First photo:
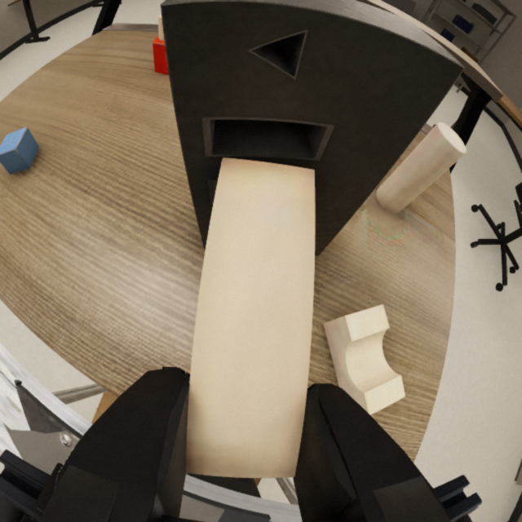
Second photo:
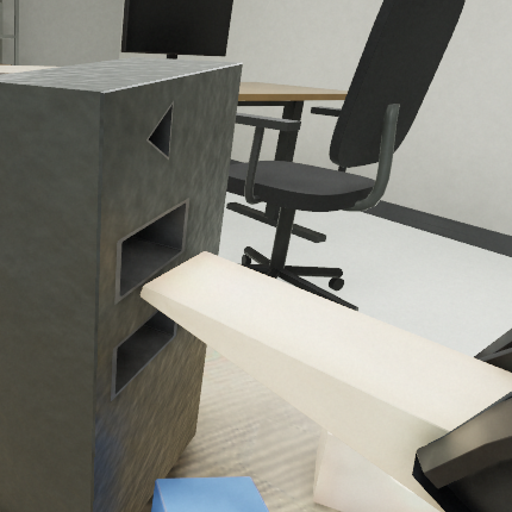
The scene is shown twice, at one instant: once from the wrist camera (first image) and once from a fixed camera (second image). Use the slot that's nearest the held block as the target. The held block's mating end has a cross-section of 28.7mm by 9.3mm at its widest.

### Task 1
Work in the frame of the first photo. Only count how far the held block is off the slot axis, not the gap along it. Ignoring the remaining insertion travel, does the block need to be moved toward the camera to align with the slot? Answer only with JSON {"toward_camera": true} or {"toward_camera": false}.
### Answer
{"toward_camera": true}

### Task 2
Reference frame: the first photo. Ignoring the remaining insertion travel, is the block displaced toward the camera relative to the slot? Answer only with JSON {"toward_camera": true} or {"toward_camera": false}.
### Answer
{"toward_camera": false}

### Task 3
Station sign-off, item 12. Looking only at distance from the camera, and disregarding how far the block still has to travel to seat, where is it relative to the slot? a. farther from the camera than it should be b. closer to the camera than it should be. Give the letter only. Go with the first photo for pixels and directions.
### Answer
a

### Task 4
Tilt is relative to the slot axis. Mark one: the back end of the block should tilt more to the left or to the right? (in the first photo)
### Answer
right

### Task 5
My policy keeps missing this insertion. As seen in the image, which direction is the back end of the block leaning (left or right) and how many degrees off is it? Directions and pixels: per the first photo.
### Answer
Left, 9 degrees

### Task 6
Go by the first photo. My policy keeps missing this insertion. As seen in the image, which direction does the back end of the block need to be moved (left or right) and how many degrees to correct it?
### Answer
Right, 9 degrees

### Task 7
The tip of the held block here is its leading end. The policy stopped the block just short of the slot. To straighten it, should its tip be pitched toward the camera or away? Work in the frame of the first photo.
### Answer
Its tip should be pitched away from the camera.

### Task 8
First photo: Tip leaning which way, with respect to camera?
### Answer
Toward the camera.

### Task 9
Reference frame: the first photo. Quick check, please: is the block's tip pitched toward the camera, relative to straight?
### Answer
Yes
